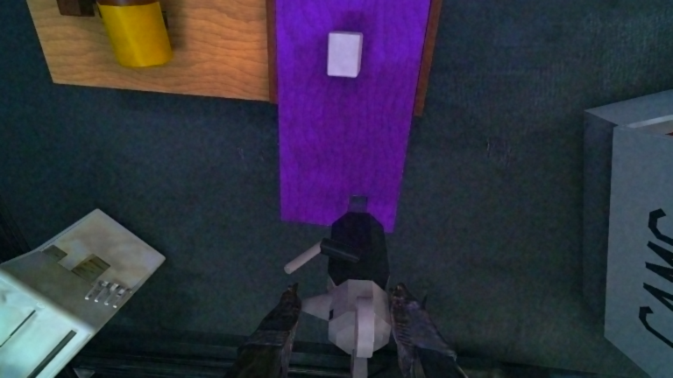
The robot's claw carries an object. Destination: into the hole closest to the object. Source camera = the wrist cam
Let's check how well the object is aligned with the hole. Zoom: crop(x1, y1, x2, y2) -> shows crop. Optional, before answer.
crop(320, 150, 420, 250)
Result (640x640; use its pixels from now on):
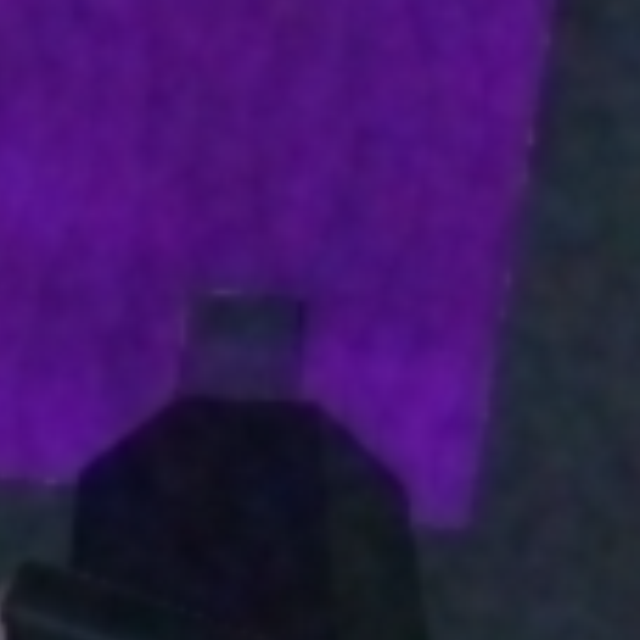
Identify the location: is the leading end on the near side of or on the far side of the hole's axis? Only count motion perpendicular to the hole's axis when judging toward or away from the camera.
near side
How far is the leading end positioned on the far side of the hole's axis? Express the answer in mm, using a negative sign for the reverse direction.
-5
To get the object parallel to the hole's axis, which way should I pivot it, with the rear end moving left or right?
left
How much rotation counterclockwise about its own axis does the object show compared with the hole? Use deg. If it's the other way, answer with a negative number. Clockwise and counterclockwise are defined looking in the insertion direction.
1.5
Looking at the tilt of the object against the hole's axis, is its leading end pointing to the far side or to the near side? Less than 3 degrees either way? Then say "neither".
neither
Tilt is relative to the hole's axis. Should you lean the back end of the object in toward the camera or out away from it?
toward
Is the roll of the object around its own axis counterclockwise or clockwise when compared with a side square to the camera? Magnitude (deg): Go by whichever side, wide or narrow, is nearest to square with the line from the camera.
4.4 degrees clockwise
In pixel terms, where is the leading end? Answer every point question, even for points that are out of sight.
(234, 370)
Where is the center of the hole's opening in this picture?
(238, 348)
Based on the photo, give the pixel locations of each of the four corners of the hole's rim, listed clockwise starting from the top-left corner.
(182, 289), (304, 302), (292, 406), (173, 393)
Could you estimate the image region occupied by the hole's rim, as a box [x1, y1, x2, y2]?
[173, 289, 304, 406]
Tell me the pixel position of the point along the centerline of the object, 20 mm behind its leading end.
(237, 501)
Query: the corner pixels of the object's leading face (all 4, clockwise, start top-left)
(192, 330), (282, 334), (276, 409), (187, 405)
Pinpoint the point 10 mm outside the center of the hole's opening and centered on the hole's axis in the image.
(230, 401)
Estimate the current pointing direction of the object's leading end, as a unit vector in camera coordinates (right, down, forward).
[0.04, -0.49, 0.87]
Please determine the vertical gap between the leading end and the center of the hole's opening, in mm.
12
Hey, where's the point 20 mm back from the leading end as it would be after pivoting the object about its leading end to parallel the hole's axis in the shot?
(218, 491)
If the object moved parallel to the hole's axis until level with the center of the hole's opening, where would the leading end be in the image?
(243, 307)
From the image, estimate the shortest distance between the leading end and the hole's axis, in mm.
5
